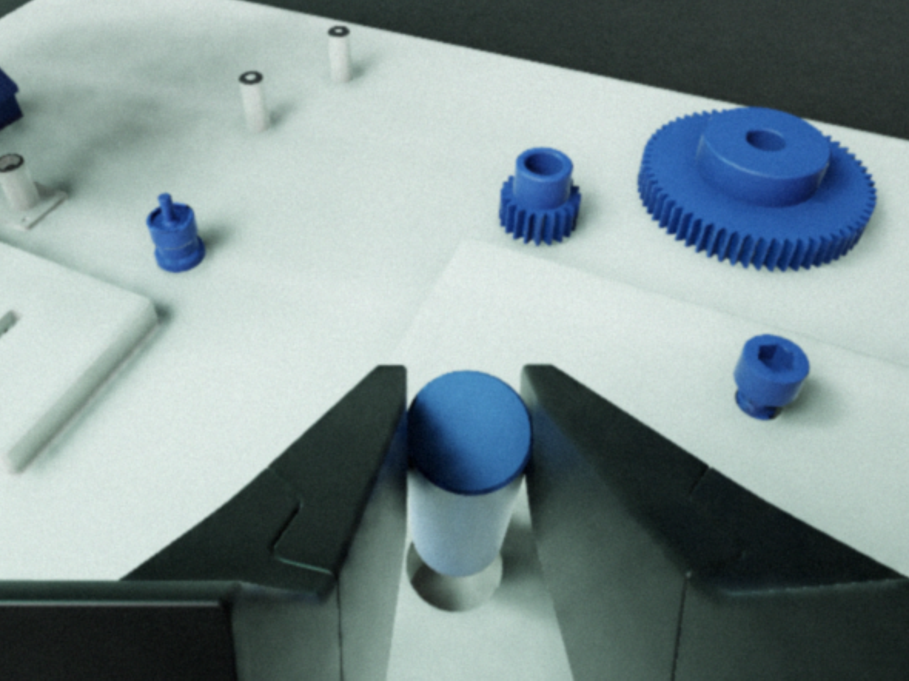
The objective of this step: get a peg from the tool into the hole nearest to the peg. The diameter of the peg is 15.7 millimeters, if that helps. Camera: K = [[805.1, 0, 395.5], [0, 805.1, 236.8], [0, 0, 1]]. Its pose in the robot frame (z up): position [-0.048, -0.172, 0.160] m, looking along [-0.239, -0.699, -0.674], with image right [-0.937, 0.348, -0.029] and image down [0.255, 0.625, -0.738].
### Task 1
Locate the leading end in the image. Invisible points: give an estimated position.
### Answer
[457, 529]

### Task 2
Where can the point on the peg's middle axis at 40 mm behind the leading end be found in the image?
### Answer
[466, 453]

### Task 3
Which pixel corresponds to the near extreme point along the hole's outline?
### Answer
[451, 611]

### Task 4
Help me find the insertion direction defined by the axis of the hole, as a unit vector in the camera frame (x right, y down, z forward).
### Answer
[0.03, 0.74, 0.67]

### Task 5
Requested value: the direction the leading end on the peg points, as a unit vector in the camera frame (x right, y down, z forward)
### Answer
[0.03, 0.55, 0.83]

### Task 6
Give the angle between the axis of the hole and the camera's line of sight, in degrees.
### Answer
26°

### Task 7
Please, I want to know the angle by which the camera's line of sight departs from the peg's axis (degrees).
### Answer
14°

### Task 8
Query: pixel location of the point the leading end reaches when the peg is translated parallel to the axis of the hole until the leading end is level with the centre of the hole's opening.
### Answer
[456, 554]

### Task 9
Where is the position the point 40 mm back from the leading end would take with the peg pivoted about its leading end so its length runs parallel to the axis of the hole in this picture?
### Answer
[463, 386]

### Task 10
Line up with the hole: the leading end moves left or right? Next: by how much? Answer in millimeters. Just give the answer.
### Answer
left, 0.3 mm

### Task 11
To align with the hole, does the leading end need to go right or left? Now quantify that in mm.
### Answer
left, 0.3 mm

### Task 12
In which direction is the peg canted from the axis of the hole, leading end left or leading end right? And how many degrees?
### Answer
left, 1°

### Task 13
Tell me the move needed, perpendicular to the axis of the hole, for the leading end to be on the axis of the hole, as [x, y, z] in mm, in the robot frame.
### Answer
[1.0, 1.3, 0.0]

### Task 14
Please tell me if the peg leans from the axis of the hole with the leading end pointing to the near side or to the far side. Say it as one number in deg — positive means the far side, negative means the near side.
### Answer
+14

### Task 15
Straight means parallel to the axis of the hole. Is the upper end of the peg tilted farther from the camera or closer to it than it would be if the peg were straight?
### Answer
closer

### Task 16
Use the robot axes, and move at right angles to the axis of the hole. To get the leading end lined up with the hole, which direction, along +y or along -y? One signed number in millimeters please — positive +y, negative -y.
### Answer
+1.3

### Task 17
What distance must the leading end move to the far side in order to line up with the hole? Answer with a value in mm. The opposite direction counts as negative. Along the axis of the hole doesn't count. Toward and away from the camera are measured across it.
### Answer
-1.6

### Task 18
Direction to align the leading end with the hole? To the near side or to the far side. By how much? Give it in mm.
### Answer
near side, 1.6 mm

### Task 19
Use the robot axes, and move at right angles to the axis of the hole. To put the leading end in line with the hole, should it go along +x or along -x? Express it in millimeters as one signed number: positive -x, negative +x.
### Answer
-1.0

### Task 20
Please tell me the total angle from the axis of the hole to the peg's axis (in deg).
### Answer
14°
